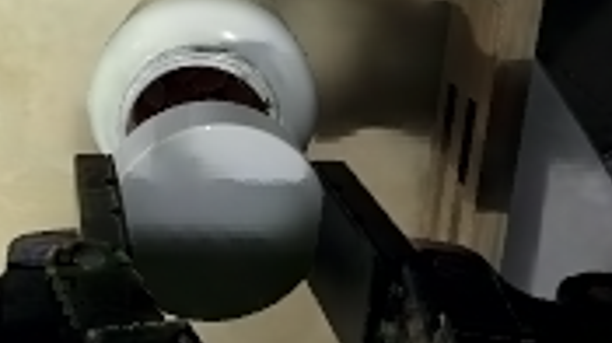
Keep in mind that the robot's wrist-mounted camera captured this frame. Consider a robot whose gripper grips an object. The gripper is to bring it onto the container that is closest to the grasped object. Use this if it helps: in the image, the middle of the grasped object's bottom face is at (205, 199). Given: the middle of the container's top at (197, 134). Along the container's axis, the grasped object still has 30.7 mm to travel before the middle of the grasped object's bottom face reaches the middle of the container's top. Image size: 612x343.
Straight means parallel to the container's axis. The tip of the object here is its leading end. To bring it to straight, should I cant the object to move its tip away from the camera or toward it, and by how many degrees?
Tip away from the camera, 6°

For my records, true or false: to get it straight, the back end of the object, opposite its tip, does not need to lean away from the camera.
True

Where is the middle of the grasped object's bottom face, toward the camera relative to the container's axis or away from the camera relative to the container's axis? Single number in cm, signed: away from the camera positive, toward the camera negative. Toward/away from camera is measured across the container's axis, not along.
0.41

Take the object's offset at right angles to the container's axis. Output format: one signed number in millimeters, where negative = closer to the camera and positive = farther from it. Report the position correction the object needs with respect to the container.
-4.1

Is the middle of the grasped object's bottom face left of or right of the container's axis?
Right

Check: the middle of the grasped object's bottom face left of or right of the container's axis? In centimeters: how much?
Right, 0.22 cm

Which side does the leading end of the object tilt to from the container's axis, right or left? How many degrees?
Left, 11 deg

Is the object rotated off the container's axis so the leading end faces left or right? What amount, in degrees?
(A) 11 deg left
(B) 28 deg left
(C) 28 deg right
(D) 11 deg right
A
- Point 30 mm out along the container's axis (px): (194, 176)
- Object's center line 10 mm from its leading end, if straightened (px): (204, 218)
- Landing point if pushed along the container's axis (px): (206, 152)
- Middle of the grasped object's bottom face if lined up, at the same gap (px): (194, 177)
